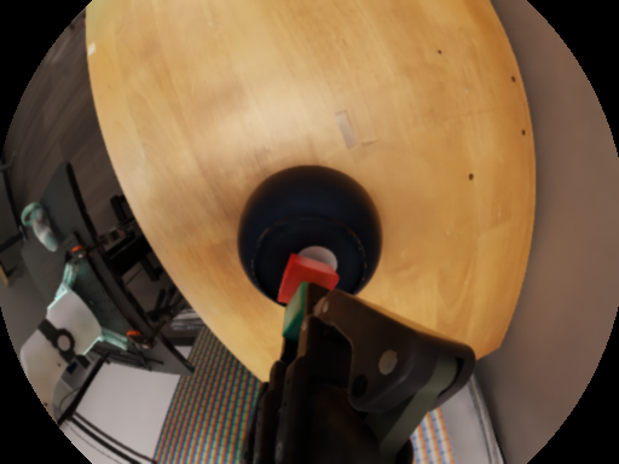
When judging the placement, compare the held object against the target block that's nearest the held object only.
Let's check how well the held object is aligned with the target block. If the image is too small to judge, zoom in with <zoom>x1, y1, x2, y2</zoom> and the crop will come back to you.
<zoom>230, 240, 360, 370</zoom>
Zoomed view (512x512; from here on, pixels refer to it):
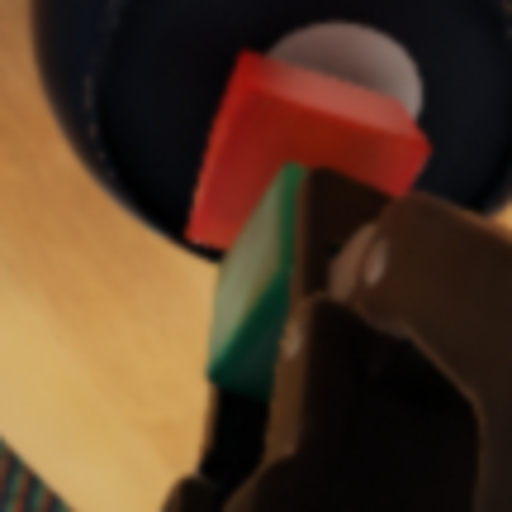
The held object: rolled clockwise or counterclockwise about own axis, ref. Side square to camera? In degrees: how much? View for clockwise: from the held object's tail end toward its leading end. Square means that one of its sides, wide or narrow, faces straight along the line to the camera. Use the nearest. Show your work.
Across its leading end, its midline runs from [249, 214] to [380, 270]
Square to the camera, that would run from [241, 245] to [391, 240]
So it's rolled about 31° clockwise
Final answer: Clockwise, 31°
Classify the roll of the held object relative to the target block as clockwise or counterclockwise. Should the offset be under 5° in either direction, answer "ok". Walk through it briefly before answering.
Across its leading end, its midline runs from [249, 214] to [380, 270]
Matched to the target block, that would run from [244, 223] to [385, 262]
So it's rolled about 9° clockwise
Final answer: Clockwise
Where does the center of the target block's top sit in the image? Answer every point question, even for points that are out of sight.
[303, 199]
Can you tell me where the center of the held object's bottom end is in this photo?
[316, 243]
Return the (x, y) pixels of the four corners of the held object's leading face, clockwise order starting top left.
[286, 155], [421, 215], [342, 319], [214, 268]
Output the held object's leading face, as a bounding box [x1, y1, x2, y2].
[214, 155, 421, 319]
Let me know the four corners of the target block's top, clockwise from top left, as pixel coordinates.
[241, 90], [433, 150], [355, 289], [183, 241]
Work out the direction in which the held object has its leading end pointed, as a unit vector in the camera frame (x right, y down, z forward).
[-0.02, -0.34, 0.94]
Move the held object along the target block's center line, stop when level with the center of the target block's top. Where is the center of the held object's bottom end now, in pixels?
[317, 190]
